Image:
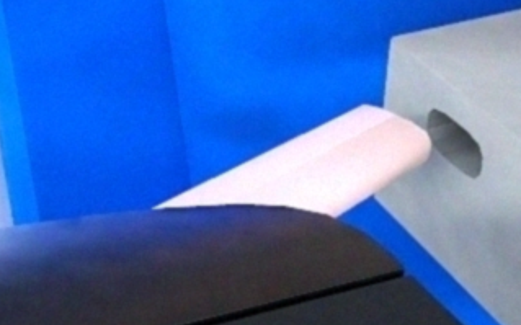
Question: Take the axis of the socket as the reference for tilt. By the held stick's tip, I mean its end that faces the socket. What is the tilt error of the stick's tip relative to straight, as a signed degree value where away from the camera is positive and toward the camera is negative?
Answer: +26°
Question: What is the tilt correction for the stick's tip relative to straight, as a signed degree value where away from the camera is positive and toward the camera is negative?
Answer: -26°
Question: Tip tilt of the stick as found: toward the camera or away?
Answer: As found, the tip is tilted 26° away from the camera.
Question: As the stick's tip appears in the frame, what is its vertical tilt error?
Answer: Tip tilted up
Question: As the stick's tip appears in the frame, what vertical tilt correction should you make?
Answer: Tip tilted down
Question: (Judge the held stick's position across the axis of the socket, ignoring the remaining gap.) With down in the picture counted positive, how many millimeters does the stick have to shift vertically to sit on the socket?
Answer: 3.6 mm
